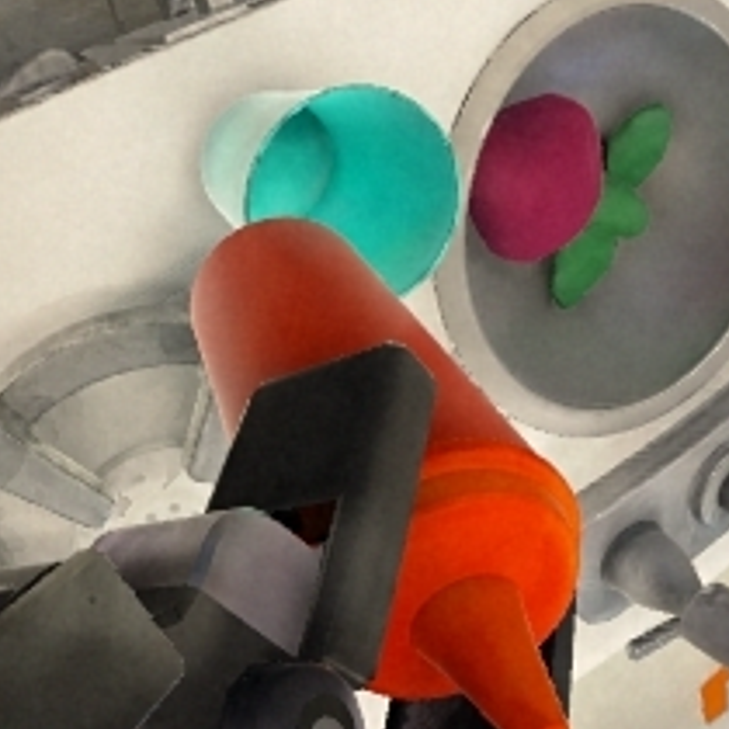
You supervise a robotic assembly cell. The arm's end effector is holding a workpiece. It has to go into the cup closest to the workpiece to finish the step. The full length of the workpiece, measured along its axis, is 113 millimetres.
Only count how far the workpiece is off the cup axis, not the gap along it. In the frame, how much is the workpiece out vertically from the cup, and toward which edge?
17 mm, toward the bottom edge
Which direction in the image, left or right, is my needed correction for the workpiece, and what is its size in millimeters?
Right, 19 mm
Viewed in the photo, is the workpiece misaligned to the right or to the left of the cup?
Left
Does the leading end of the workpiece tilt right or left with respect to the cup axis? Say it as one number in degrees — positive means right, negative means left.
5
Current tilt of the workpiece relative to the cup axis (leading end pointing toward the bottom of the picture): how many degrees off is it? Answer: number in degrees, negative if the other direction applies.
-4
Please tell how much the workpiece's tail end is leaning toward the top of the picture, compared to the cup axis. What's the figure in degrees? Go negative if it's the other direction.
-4
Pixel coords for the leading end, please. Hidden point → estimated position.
(280, 301)
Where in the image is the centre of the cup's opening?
(358, 202)
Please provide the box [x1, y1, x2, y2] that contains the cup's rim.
[249, 89, 457, 309]
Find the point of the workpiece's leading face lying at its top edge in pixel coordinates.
(280, 214)
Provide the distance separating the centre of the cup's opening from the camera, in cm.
17.9 cm
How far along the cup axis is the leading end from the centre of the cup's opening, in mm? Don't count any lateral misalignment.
7 mm
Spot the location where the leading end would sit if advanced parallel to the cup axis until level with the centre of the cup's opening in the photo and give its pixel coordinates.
(270, 292)
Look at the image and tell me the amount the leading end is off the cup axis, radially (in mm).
26 mm
